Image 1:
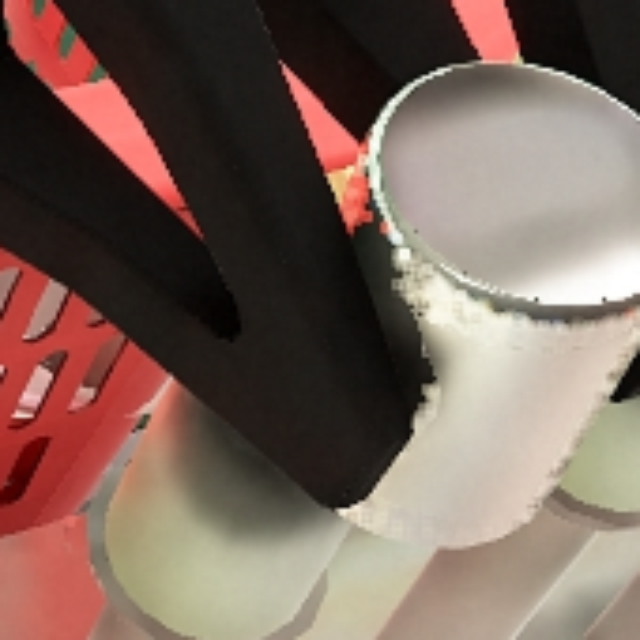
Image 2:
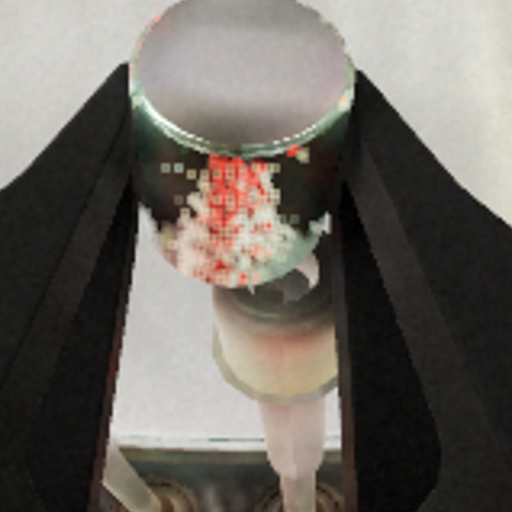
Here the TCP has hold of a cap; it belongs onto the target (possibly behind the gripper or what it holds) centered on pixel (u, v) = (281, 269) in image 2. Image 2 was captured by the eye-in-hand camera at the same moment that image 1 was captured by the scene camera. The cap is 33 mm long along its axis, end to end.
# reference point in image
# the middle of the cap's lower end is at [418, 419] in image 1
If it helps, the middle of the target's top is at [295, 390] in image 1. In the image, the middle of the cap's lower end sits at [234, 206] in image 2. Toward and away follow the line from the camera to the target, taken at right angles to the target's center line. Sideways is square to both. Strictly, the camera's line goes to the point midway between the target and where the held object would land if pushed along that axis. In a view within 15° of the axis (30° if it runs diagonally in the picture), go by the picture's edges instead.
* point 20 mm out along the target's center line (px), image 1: [372, 242]
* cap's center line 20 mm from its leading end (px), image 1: [486, 278]
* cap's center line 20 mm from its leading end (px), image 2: [239, 124]
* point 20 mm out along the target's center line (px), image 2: [275, 197]
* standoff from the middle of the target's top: 4 mm
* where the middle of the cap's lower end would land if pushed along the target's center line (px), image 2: [236, 220]
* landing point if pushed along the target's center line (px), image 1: [402, 446]

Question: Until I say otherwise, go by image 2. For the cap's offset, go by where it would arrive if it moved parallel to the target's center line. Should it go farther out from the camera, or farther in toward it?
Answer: Farther in toward the camera, 9 mm.

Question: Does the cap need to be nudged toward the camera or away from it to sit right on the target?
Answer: Toward it

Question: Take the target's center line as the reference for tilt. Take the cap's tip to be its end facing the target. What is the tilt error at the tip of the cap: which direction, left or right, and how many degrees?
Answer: Left, 6°

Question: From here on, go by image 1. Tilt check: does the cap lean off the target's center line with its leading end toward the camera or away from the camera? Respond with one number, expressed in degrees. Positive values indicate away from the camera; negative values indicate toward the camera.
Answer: +5

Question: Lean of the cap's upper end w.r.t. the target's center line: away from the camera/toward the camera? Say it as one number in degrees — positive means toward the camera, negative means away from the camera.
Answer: +5

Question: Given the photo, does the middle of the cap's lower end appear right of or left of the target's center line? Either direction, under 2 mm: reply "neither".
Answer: right

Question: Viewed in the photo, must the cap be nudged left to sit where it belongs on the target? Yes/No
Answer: Yes
